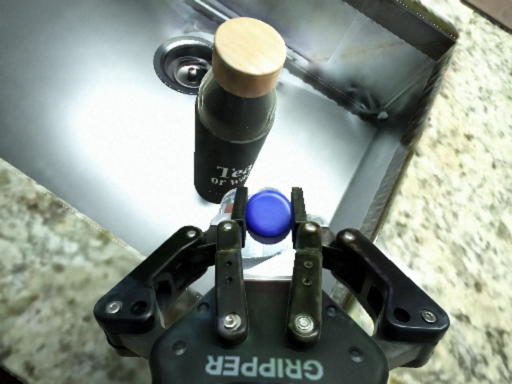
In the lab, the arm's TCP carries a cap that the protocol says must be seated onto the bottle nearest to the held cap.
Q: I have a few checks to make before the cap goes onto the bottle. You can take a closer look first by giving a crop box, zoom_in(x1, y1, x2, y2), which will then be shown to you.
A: zoom_in(200, 140, 350, 290)
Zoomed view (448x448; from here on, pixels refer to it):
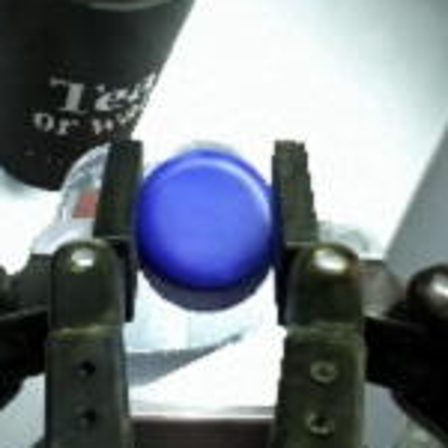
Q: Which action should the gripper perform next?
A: Tilt the cap's rear end 14.2° right, pivoting on its leading end. Move the cap 3.4 mm right and 15.3 mm up in the image. Then guide it straight on.
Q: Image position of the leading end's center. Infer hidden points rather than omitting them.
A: (205, 244)
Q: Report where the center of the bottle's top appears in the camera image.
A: (212, 188)
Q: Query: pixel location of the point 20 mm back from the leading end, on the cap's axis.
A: (205, 218)
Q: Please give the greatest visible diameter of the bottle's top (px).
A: 107 px
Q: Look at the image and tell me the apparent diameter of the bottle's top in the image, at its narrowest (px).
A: 97 px
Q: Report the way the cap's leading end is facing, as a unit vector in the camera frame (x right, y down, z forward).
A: [0.04, 0.36, 0.93]
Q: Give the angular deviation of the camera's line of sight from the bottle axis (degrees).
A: 23.3°
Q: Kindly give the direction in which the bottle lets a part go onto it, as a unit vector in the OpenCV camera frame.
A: [-0.21, 0.34, 0.92]
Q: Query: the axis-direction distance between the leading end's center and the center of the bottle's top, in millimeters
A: 5.9 mm
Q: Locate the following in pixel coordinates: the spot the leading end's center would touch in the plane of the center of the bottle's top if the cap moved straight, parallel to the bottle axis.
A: (198, 250)
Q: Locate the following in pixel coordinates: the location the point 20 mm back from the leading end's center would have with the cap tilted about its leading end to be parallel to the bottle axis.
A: (229, 220)
